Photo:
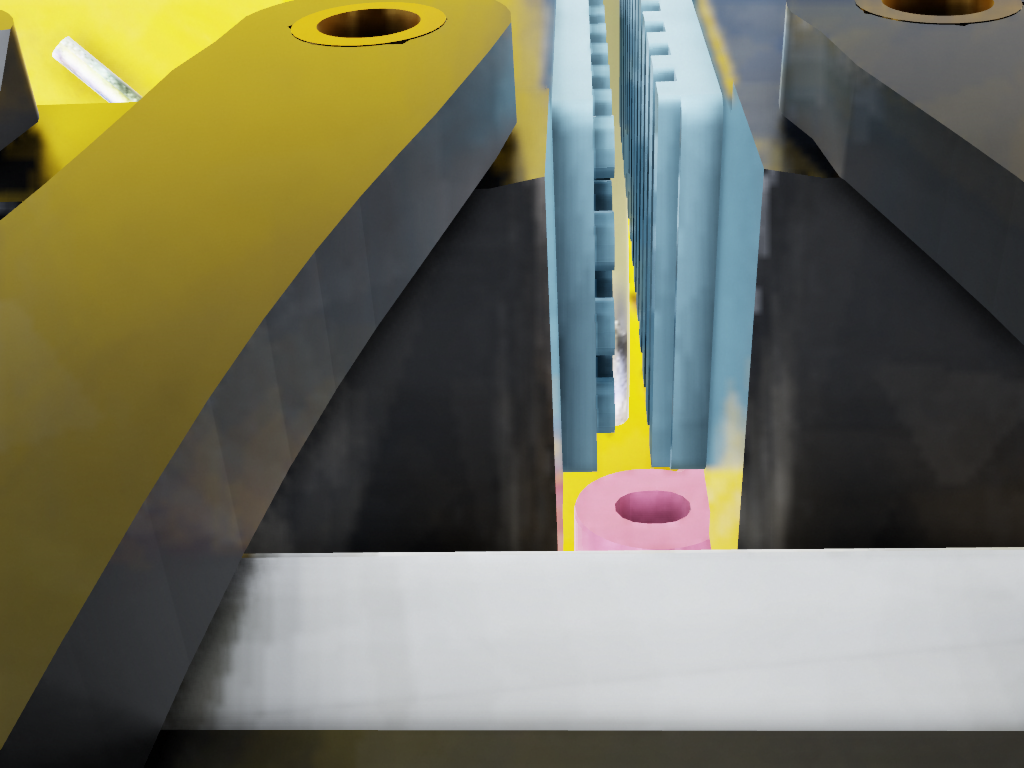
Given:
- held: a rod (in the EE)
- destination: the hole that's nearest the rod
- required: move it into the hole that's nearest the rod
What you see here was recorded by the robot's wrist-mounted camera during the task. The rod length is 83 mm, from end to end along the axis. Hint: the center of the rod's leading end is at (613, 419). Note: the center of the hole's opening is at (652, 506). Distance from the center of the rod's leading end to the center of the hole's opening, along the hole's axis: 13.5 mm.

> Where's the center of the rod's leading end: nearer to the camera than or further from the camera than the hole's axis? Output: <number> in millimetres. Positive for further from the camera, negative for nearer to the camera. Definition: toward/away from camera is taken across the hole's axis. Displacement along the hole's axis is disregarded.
-3.3
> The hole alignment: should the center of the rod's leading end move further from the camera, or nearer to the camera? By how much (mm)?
Further, 3.3 mm
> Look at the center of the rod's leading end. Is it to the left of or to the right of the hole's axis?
Left
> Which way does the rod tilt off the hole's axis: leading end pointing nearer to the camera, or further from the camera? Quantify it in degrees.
Further, 7°
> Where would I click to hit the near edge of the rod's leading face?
(613, 427)
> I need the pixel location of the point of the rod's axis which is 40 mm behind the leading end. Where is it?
(618, 78)
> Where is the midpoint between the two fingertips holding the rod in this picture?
(608, 9)
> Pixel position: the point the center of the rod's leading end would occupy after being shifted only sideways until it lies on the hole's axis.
(655, 407)
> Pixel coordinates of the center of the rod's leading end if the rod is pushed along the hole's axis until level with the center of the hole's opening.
(612, 519)
